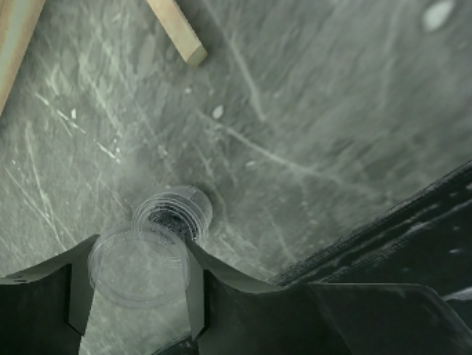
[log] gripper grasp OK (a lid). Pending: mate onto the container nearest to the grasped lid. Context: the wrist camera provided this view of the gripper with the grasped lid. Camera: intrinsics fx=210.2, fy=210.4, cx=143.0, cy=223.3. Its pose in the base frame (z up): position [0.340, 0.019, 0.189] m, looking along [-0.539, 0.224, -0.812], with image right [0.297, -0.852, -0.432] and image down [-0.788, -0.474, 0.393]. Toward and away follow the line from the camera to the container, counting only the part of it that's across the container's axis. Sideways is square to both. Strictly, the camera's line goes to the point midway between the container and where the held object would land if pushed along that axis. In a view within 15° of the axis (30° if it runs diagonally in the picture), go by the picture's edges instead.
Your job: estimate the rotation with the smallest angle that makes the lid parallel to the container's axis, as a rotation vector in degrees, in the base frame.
[-22, -5, 0]
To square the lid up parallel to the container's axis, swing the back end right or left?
left
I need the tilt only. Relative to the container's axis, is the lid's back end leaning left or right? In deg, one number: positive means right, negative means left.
21
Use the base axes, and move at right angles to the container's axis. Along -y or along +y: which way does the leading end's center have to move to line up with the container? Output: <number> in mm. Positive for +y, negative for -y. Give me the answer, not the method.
-2.0
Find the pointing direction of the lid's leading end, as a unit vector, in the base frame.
[-0.09, 0.38, -0.92]
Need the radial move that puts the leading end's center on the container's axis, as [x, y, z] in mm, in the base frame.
[0.7, -2.0, 0.0]
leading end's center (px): [139, 262]
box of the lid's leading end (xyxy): [91, 220, 187, 296]
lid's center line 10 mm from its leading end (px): [138, 273]
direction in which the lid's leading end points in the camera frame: [0.05, -0.47, 0.88]
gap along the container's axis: 39.6 mm
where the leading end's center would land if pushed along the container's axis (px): [162, 234]
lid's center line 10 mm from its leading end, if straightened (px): [131, 271]
